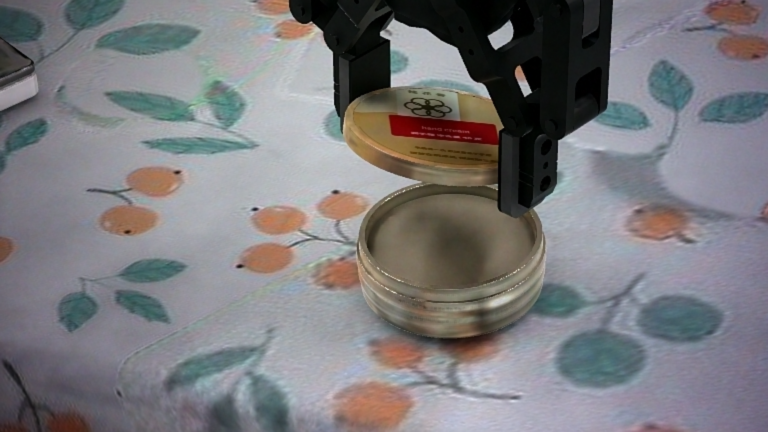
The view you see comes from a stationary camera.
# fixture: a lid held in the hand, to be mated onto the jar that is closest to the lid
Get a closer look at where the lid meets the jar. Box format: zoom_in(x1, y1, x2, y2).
zoom_in(290, 70, 600, 380)
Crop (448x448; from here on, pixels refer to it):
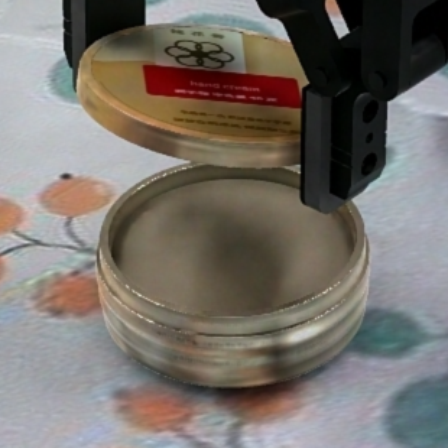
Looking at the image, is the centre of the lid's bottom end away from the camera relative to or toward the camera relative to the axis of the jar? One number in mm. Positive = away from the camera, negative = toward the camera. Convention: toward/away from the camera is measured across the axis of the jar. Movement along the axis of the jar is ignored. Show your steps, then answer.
Leading end at (216, 105), jar at (232, 234)
Gap along the axis ≈ 41.9 mm
Pushed straight on, it lands at (220, 232)
Its miss has a component of 2.0 px away from the camera
Scale that way ≈ 2.24 px/mm
Offset = 2.0 / 2.24 = 0.9 mm
Final answer: 0.9
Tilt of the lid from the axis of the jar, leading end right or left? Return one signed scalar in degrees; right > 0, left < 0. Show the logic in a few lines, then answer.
Leading end at (216, 105)
10 mm back along its center line: (222, 71)
If it were straight, that would be at (216, 74)
The difference has a component of 6.2 px right
At about 3.82 px/mm, that's 6.2 / 3.82 = 1.6 mm
Its top leans asin(1.6 / 10) = 9° that way, so its leading end points left
Final answer: -9
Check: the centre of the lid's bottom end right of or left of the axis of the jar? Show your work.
Leading end at (216, 105), jar at (232, 234)
Gap along the axis ≈ 41.9 mm
Pushed straight on, it lands at (220, 232)
Its miss has a component of 11.3 px left
Scale that way ≈ 3.72 px/mm
Offset = 11.3 / 3.72 = 3.0 mm
Final answer: Left
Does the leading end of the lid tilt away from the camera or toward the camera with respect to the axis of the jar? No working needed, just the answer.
Toward
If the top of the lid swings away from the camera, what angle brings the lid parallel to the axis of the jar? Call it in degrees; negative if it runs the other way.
-11
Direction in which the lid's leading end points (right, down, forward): [-0.13, 0.89, 0.44]
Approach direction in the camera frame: [0.04, 0.80, 0.60]
